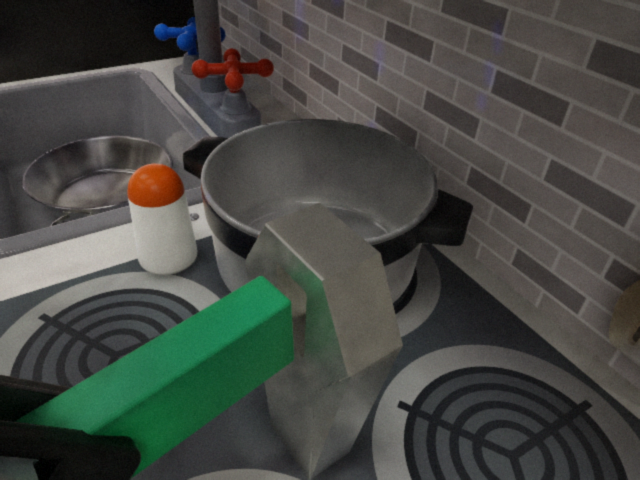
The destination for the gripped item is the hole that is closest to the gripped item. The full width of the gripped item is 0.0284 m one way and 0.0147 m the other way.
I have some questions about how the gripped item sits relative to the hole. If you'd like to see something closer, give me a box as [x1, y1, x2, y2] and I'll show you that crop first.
[30, 150, 340, 460]
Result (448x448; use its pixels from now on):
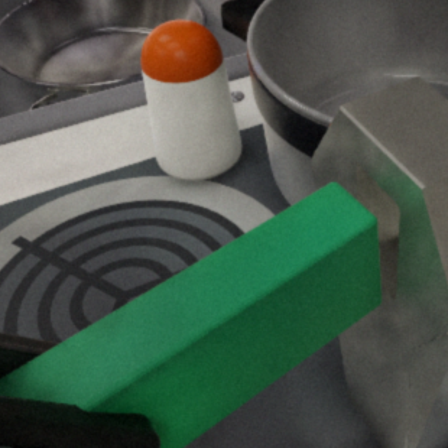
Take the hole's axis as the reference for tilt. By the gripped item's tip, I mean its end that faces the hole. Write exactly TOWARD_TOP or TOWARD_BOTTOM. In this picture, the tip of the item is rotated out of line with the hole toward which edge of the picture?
TOWARD_TOP
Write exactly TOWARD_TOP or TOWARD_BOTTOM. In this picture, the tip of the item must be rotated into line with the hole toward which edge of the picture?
TOWARD_BOTTOM
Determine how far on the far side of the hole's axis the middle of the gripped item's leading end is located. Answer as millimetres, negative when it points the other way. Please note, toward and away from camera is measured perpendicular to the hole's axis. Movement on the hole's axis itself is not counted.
-0.1
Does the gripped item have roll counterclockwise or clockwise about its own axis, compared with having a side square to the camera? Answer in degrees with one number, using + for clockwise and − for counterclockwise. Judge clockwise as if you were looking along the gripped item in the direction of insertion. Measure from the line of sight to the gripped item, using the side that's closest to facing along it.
-34
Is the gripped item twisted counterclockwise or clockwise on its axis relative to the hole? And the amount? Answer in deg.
1° clockwise
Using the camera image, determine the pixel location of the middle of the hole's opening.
[376, 234]
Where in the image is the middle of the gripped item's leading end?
[360, 242]
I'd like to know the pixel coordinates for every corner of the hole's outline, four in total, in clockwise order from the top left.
[356, 161], [400, 207], [396, 302], [357, 256]
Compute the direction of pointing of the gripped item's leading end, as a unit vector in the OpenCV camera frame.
[0.75, -0.44, 0.50]
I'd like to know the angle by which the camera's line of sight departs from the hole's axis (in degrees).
68
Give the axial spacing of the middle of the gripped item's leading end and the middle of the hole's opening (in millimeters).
4.1
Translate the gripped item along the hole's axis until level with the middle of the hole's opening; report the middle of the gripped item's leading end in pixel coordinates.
[377, 234]
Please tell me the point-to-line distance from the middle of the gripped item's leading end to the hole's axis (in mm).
0.2
